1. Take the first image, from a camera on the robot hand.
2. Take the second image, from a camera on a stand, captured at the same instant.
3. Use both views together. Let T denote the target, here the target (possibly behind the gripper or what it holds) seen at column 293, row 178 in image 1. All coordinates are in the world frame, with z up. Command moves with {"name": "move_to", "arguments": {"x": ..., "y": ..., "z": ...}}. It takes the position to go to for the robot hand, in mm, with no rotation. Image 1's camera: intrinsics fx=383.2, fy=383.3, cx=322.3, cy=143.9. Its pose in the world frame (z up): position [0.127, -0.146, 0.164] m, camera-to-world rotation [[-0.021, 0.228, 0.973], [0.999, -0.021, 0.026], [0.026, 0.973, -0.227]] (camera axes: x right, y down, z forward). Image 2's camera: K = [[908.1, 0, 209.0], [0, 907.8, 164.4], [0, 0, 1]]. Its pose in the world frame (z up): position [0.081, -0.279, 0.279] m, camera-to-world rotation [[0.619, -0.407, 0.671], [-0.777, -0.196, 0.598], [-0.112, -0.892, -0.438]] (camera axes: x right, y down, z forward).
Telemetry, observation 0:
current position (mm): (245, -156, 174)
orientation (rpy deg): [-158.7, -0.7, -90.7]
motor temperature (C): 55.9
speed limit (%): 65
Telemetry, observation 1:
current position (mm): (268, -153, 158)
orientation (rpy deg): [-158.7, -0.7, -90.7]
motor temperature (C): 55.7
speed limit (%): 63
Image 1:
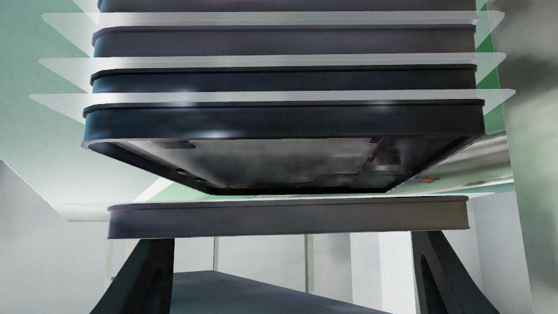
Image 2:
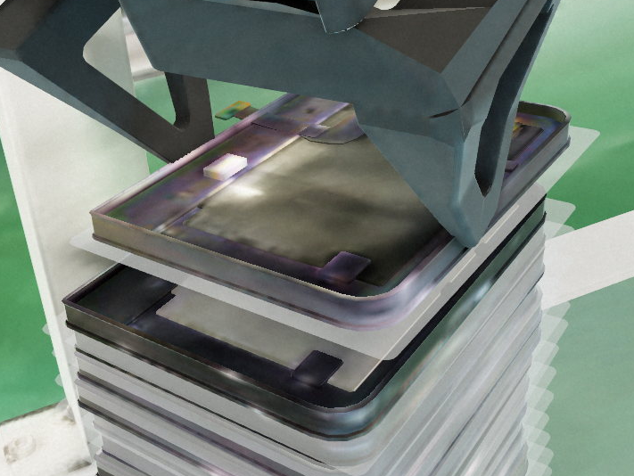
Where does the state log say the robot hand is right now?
(268, -153, 158)

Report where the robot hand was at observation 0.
(245, -156, 174)

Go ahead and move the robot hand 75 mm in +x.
{"name": "move_to", "arguments": {"x": 343, "y": -153, "z": 158}}
